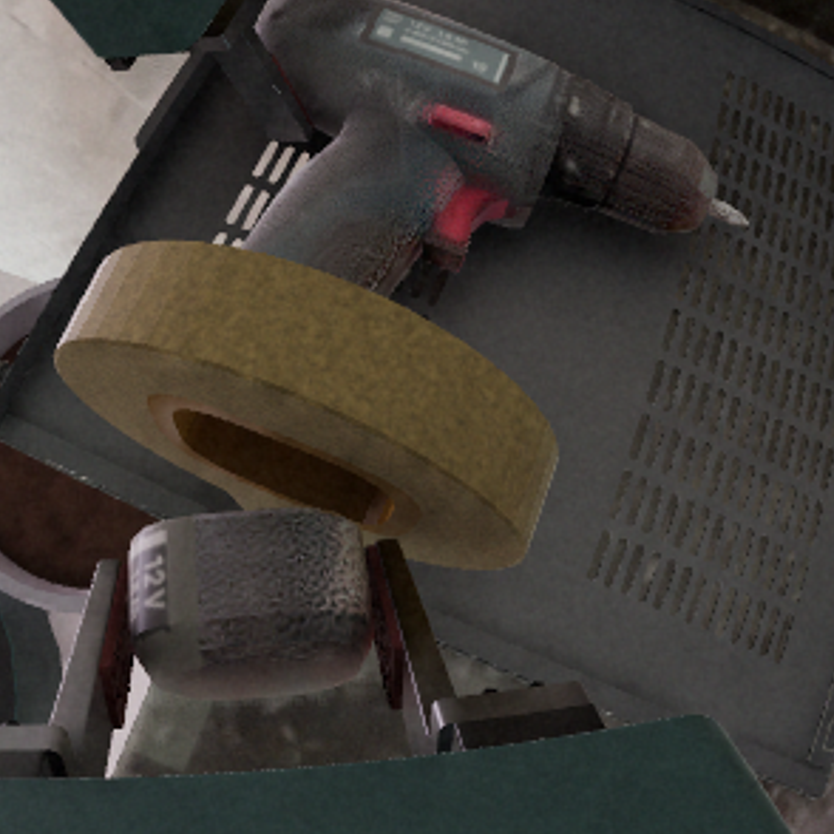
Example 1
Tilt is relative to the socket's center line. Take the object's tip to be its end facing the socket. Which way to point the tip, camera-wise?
Toward the camera.
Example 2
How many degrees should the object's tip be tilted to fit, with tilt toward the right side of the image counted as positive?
25°
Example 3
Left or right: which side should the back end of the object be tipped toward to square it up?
Left
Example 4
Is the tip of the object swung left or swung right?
It's swung left.
